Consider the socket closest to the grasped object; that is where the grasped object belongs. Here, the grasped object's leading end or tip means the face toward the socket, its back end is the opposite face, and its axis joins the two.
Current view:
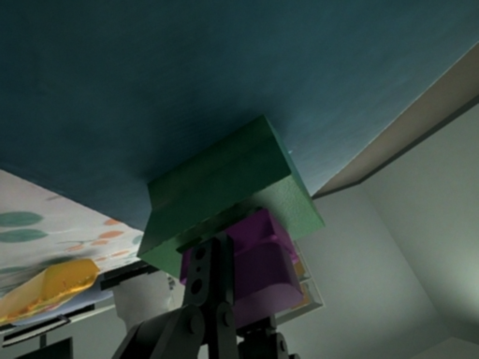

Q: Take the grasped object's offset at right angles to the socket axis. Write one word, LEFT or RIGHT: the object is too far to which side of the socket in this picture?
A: RIGHT

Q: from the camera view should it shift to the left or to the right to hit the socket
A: to the left

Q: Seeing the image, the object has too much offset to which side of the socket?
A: The right

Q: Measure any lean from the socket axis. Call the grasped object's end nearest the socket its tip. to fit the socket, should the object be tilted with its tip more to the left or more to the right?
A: right

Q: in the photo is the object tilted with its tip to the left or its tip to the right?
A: left

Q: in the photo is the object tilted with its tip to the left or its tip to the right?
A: left
